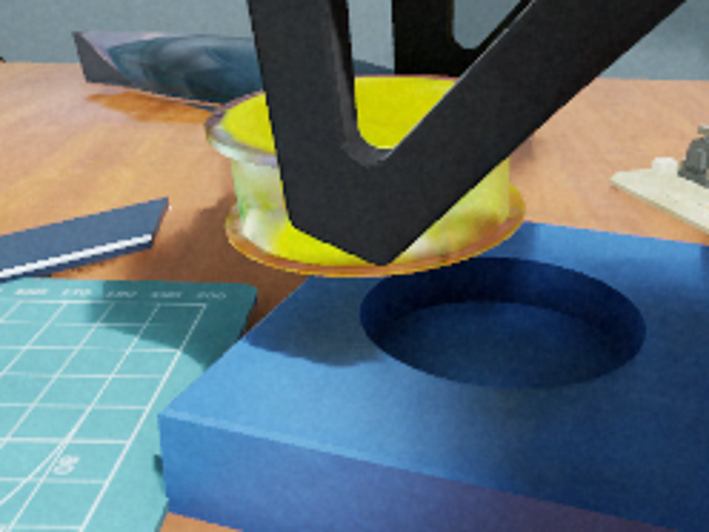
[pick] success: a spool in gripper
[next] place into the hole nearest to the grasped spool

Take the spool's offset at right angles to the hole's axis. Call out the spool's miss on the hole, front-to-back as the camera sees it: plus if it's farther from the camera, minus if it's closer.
-6.4 mm

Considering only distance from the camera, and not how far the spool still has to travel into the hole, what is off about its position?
It is too close to the camera

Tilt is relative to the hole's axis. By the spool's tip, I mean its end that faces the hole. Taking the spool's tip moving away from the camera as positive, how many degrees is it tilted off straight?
3°

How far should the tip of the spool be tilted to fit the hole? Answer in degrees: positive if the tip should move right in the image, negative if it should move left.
-4°

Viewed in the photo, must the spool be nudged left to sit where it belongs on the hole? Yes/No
No

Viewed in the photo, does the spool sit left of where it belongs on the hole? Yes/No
Yes

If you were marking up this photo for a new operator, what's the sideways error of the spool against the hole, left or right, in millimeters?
Left, 22.0 mm
